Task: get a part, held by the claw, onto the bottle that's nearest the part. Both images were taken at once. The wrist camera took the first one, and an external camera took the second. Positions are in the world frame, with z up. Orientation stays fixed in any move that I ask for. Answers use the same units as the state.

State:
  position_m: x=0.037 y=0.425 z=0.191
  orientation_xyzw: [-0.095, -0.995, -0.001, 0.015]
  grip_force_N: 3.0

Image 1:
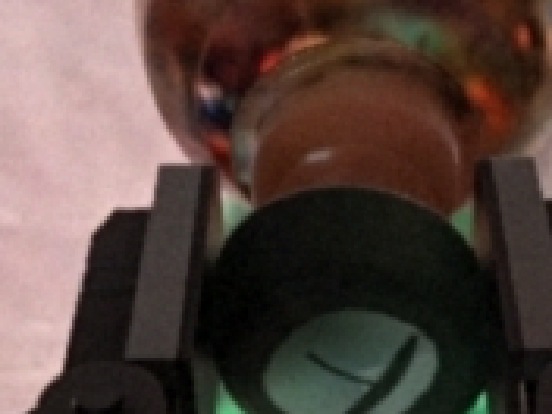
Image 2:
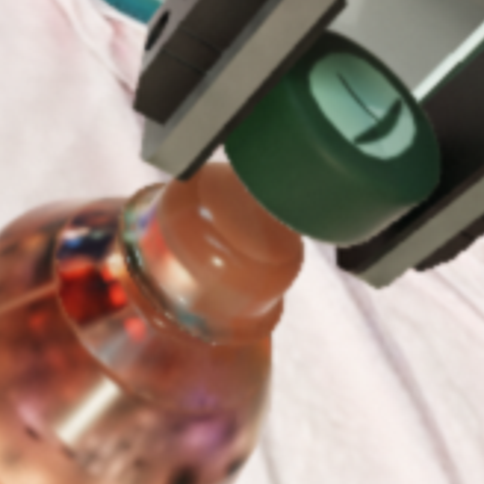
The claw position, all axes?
x=0.037 y=0.425 z=0.191

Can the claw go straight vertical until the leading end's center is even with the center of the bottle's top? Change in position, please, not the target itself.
x=0.000 y=0.000 z=-0.011
